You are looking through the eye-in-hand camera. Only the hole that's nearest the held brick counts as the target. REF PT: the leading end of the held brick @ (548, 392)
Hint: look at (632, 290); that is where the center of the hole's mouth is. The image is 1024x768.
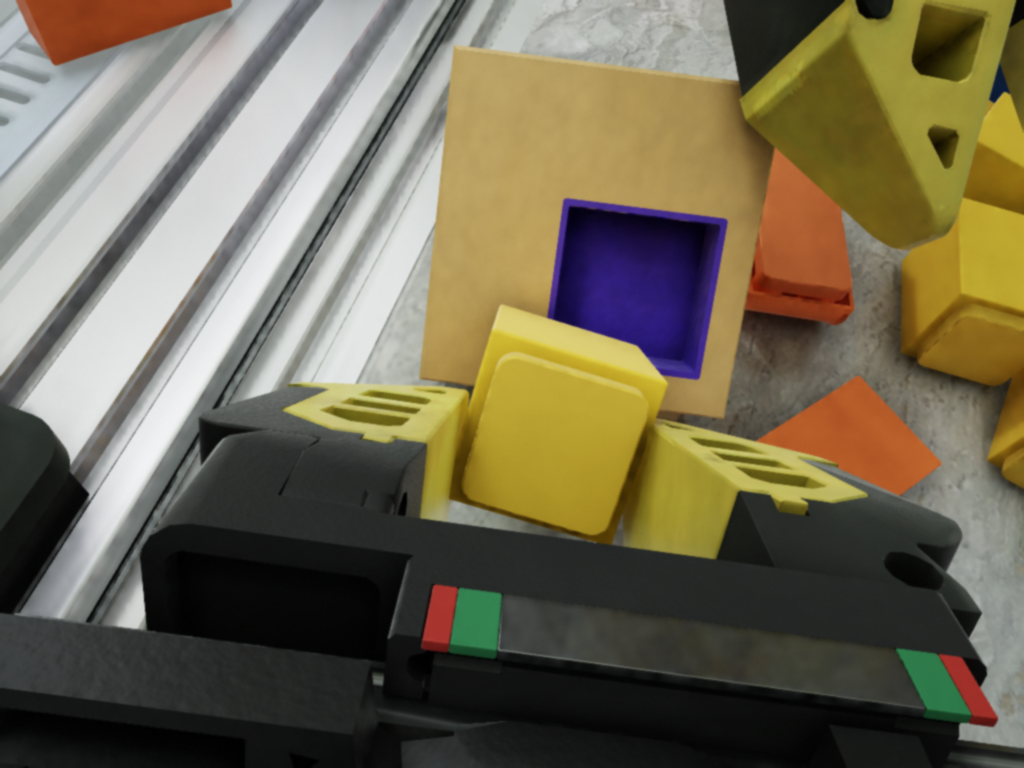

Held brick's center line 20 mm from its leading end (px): (550, 415)
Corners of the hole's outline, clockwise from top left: (569, 205), (720, 224), (694, 373), (548, 354)
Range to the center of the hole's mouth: 17.7 cm
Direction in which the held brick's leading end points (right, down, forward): [0.02, -0.21, 0.98]
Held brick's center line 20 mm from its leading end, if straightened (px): (548, 414)
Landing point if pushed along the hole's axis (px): (548, 390)
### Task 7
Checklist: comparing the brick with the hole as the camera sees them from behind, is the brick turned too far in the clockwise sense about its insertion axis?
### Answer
Yes
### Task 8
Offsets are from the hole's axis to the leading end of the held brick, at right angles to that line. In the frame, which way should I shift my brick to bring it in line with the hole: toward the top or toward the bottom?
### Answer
top
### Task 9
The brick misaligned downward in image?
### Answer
Yes
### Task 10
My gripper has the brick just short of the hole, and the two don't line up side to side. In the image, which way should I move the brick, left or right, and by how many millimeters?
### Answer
Right, 18 mm
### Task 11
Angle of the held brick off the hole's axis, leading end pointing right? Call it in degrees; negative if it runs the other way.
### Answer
-1
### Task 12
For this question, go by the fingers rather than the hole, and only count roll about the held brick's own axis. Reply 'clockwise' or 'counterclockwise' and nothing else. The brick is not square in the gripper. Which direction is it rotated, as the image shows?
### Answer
clockwise
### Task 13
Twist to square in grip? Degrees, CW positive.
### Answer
-9°
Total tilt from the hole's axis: 1°
